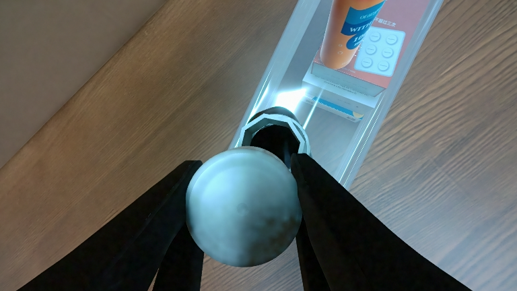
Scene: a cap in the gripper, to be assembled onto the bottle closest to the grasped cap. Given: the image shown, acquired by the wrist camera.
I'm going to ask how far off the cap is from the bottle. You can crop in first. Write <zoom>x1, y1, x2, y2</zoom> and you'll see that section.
<zoom>110, 21, 380, 291</zoom>
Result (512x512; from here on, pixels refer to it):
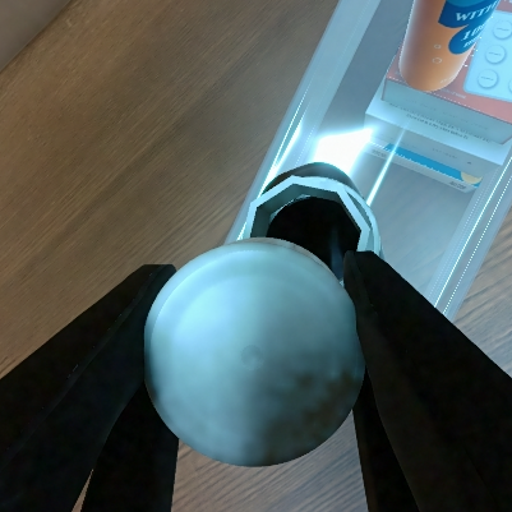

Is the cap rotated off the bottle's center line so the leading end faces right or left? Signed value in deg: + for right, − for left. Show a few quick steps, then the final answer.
Leading end at (261, 325)
10 mm back along its center line: (256, 343)
If it were straight, that would be at (244, 338)
The difference has a component of 11.8 px right
At about 6.84 px/mm, that's 11.8 / 6.84 = 1.7 mm
Its rear end leans asin(1.7 / 10) = 10° that way, so its leading end points left
Final answer: -10

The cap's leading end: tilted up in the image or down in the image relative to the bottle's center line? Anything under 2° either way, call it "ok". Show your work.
Leading end at (261, 325)
10 mm back along its center line: (256, 343)
If it were straight, that would be at (244, 338)
The difference has a component of 4.6 px down in the image
At about 7.18 px/mm, that's 4.6 / 7.18 = 0.6 mm
Its rear end leans asin(0.6 / 10) = 3° that way, so its leading end points up in the image
Final answer: up

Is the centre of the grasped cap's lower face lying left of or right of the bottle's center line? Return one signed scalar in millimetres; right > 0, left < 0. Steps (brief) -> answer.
Leading end at (261, 325), bottle at (302, 240)
Gap along the axis ≈ 6.2 mm
Pushed straight on, it lands at (269, 319)
Its miss has a component of 32.9 px left
Scale that way ≈ 5.32 px/mm
Offset = 32.9 / 5.32 = 6.2 mm
Final answer: -6.2

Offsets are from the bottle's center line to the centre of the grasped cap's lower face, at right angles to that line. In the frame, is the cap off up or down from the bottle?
down

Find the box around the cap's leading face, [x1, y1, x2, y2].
[173, 237, 349, 413]

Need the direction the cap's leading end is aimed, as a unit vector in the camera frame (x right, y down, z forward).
[0.02, -0.01, 1.00]
